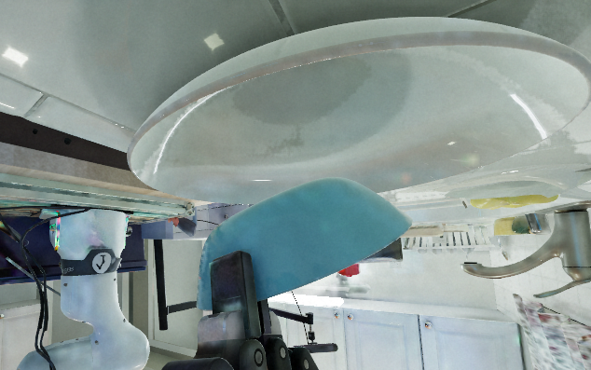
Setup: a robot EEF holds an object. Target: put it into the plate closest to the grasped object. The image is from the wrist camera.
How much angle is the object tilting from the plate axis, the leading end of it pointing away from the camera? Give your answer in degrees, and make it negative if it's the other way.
-6

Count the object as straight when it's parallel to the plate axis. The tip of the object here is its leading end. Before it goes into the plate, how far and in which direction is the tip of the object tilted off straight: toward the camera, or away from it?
6° toward the camera

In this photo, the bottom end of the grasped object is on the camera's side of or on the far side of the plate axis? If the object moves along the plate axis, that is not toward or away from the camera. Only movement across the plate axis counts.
Far side

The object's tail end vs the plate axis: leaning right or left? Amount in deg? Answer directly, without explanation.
Right, 21°

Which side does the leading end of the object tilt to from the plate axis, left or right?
Left

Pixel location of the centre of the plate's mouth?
(307, 175)

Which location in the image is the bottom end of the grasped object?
(268, 201)

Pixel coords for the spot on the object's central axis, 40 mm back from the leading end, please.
(291, 253)

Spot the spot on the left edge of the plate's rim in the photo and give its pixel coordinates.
(158, 189)

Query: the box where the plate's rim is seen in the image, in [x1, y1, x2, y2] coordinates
[132, 49, 584, 203]

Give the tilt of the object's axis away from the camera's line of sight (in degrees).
85°

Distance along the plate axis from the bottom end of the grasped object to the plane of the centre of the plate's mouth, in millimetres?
14 mm
